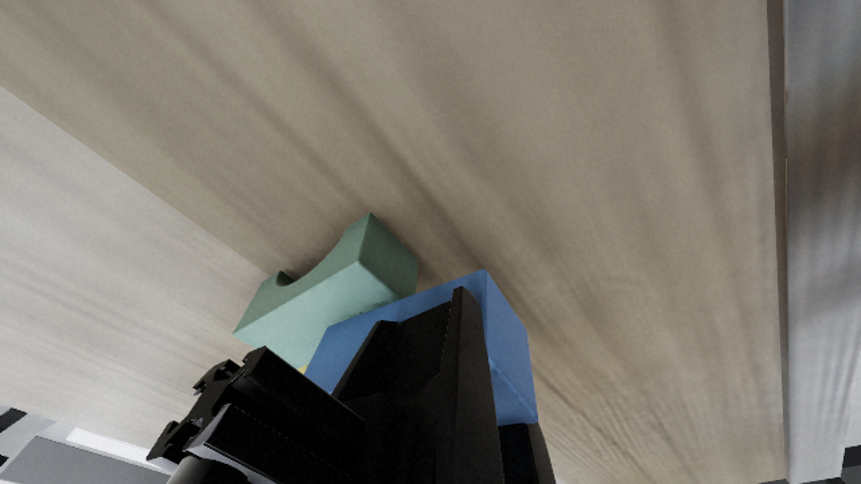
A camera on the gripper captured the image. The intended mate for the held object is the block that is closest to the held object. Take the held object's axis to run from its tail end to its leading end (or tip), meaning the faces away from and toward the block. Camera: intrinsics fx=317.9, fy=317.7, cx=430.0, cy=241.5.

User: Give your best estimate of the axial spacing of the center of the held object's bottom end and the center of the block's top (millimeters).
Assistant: 5.0 mm

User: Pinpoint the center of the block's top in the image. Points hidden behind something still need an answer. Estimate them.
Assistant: [320, 325]

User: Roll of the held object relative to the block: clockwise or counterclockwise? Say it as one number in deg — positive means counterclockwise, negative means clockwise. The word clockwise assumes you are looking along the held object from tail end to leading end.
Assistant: -2

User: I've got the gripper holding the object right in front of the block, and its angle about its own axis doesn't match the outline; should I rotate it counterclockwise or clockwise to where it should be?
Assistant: Rotate it 2° counterclockwise.

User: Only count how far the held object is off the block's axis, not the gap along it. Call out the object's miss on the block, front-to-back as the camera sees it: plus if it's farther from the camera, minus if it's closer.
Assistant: -12.5 mm

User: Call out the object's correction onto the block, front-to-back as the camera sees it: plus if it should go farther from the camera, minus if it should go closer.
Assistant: +12.5 mm

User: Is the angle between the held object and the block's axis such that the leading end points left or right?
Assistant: Right

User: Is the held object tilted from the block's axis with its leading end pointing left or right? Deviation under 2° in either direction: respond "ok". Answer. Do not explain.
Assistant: Right

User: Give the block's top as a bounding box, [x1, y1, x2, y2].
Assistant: [229, 260, 417, 372]

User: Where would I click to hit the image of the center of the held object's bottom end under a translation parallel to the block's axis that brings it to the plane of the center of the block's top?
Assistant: [421, 315]

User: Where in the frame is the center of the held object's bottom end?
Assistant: [420, 327]

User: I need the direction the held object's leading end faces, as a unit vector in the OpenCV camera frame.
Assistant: [0.14, -0.58, 0.80]
